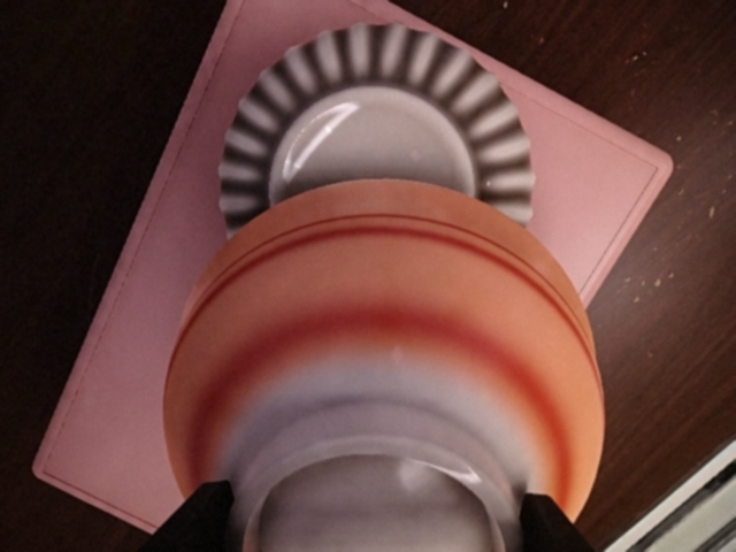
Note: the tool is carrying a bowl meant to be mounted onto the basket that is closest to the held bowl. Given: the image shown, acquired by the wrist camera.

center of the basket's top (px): (322, 333)
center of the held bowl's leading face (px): (381, 385)
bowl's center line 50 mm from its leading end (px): (374, 523)
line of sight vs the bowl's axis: 31 deg
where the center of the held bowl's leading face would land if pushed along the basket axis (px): (386, 312)

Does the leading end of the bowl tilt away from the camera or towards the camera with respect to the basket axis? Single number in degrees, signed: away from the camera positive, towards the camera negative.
-8

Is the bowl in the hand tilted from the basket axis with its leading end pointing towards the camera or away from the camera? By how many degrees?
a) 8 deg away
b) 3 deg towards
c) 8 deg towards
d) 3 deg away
c

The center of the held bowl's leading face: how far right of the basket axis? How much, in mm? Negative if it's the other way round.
24.5

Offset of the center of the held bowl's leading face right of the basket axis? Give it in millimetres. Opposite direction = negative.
24.5

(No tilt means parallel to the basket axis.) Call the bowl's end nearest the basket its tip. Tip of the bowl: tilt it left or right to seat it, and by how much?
Right by 2°

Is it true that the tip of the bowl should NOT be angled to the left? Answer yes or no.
yes

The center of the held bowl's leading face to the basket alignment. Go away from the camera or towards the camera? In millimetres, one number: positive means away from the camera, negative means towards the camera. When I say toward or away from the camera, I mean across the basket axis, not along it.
17.6
